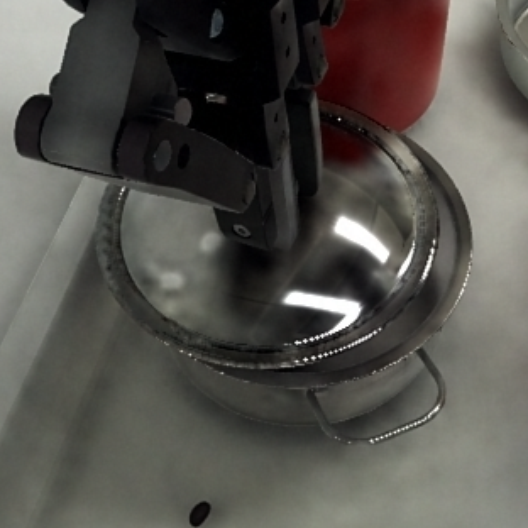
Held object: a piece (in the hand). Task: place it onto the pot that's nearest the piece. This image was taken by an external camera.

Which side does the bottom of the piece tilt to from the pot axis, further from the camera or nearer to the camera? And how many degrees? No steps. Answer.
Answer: 0.3 degrees further
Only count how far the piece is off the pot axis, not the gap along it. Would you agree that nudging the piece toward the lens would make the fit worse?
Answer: No
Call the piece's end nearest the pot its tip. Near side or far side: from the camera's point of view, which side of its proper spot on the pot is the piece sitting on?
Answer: Far side
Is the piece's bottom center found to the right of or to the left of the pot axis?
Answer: Left
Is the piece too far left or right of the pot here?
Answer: left
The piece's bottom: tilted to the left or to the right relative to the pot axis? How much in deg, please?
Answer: 0.5 degrees left
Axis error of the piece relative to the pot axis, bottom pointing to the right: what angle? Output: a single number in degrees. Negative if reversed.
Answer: -0.5
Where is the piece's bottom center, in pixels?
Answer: (270, 220)
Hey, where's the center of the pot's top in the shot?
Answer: (303, 233)
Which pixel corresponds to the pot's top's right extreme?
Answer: (472, 225)
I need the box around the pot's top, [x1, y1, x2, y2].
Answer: [128, 107, 473, 388]
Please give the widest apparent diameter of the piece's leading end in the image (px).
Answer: 302
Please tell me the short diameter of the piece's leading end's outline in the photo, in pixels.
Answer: 242
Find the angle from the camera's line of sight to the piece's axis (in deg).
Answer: 36.1
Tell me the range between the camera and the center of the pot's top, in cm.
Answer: 28.8 cm
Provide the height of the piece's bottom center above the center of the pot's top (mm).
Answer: 4
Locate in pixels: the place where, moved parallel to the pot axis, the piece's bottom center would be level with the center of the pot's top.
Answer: (271, 229)
